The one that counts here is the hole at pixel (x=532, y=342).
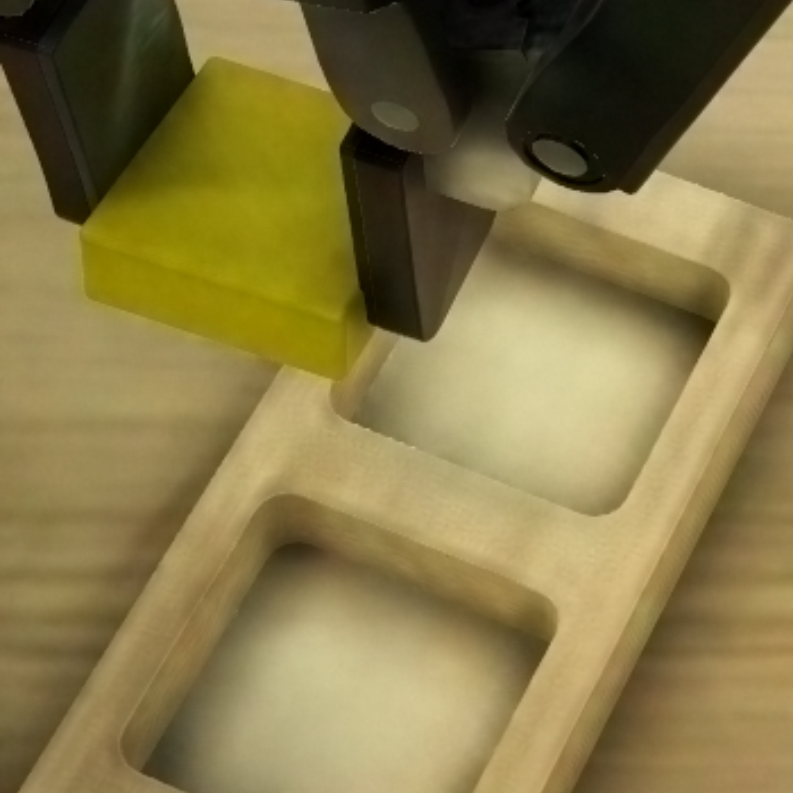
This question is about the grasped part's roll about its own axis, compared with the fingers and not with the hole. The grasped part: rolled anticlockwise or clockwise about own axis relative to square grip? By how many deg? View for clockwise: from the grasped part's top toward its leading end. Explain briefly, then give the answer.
Across its leading end, its midline runs from (149, 207) to (404, 290)
Square in the fingers, that would run from (150, 204) to (402, 292)
So it's rolled about 2° anticlockwise
=> anticlockwise, 2 degrees
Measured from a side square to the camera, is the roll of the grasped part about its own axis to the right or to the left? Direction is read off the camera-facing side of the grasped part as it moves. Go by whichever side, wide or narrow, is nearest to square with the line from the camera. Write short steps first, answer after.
Across its leading end, its midline runs from (149, 207) to (404, 290)
Square to the camera, that would run from (132, 252) to (416, 244)
So it's rolled about 27° to the left
=> left
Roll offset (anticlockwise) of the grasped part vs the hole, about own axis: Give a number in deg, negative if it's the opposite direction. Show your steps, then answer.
Across its leading end, its midline runs from (149, 207) to (404, 290)
Matched to the hole, that would run from (153, 201) to (400, 295)
So it's rolled about 3° anticlockwise
=> +3
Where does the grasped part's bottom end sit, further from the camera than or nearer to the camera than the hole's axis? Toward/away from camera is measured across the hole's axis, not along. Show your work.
Leading end at (275, 248), hole at (532, 342)
Gap along the axis ≈ 37.2 mm
Pushed straight in, it lands at (305, 423)
Its miss has a component of 52.0 px nearer to the camera
Scale that way ≈ 6.83 px/mm
Offset = 52.0 / 6.83 = 7.6 mm
=> nearer
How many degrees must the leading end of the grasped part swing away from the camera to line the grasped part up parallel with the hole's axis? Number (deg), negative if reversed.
+9
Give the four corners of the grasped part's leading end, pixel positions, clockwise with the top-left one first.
(213, 119), (461, 198), (343, 388), (80, 301)
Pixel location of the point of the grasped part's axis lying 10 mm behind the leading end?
(273, 184)
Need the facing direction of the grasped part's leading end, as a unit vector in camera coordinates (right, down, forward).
[-0.09, 0.73, 0.68]
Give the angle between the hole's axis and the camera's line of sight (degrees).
33 degrees
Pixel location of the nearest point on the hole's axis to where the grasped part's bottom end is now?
(522, 165)
